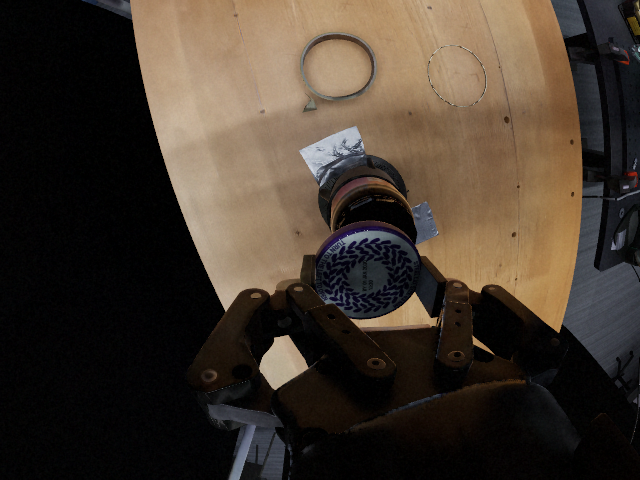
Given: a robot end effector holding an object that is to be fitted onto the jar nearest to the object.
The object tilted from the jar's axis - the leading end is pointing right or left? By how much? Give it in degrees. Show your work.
Leading end at (366, 269)
10 mm back along its center line: (368, 279)
If it were straight, that would be at (367, 277)
The difference has a component of 0.6 px right
At about 1.71 px/mm, that's 0.6 / 1.71 = 0.4 mm
Its tail end leans asin(0.4 / 10) = 2° that way, so its leading end points left
So: 2° left
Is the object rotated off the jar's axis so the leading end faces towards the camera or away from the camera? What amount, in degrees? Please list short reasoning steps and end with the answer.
If it were straight, the object would be seen about 28° from end-on
It's seen about 34° from end-on
Its tail end leans 34 - 28 = 6° away from the camera, so its leading end points towards the camera
So: 6° towards
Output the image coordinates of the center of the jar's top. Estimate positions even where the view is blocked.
(378, 239)
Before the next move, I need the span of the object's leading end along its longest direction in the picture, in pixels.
106
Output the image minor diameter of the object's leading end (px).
88
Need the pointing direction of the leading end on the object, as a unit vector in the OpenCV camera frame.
[-0.01, -0.45, 0.89]
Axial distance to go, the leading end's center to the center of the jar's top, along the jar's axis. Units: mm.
36.8 mm
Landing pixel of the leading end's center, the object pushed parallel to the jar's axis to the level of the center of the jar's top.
(361, 246)
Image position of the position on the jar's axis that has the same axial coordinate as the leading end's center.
(386, 262)
